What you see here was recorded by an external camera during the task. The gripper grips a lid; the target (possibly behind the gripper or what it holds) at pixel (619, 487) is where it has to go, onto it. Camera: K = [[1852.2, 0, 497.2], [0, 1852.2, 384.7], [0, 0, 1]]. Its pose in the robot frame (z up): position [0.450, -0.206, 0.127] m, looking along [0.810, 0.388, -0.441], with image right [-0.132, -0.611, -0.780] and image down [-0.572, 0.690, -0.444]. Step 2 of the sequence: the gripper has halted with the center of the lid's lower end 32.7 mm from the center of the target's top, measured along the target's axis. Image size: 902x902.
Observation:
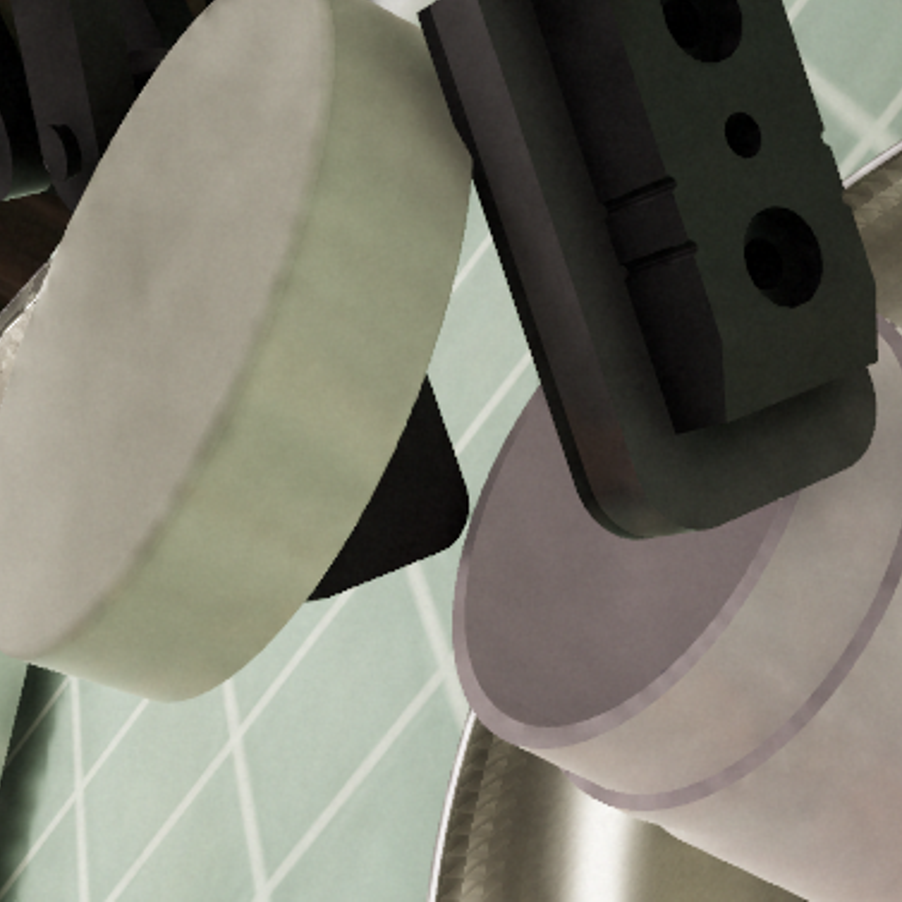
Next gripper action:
Tilt the lid's tail end 6° toward the top of the picture, pivoting on its leading end. Move the lid 4 mm toward the top of the picture. Then guide it straight on.

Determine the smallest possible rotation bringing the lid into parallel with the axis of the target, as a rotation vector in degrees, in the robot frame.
[4, 4, 0]

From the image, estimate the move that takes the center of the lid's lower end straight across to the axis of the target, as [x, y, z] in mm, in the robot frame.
[3.3, -2.9, 0.0]
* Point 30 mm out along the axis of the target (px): (320, 321)
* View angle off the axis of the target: 59°
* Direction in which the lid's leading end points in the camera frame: [0.81, 0.35, 0.46]
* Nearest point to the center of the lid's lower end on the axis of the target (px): (291, 304)
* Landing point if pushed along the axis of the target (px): (604, 536)
